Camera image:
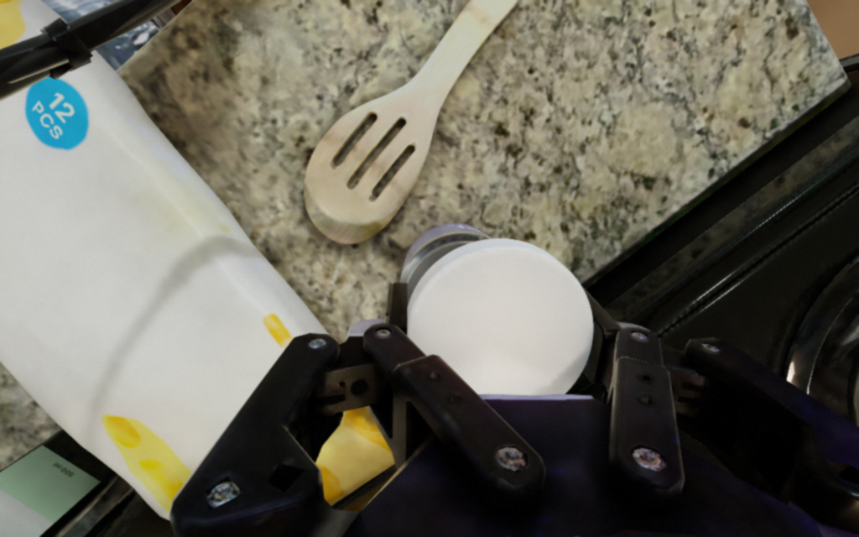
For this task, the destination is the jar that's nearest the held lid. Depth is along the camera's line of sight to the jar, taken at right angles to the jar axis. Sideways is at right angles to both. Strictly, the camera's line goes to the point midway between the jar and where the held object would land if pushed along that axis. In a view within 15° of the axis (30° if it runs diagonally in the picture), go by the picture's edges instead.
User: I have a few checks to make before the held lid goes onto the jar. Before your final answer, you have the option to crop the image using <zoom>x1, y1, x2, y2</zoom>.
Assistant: <zoom>320, 160, 590, 430</zoom>
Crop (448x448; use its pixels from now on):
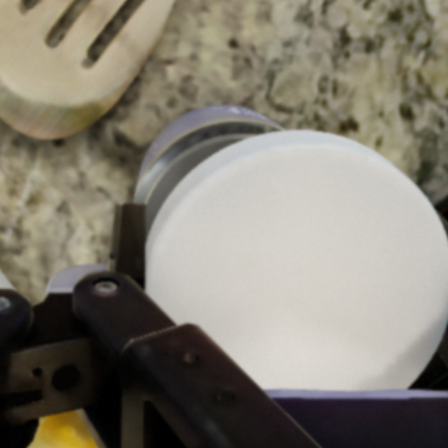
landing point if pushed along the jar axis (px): (263, 234)
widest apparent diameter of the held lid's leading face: 298 px
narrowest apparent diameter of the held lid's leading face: 274 px
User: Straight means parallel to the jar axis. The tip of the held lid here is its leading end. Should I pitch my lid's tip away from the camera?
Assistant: Yes.
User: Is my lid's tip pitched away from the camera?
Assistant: No.
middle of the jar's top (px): (244, 244)
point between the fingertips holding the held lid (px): (270, 233)
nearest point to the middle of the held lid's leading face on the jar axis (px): (265, 290)
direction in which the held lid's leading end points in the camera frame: [-0.06, -0.26, 0.96]
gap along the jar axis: 36.8 mm
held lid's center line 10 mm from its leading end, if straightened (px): (299, 293)
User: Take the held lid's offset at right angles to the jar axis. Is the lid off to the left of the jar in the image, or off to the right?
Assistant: It's off to the right.
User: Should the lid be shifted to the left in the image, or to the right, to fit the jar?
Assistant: It should be shifted to the left.
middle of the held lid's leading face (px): (290, 277)
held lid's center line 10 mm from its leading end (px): (300, 297)
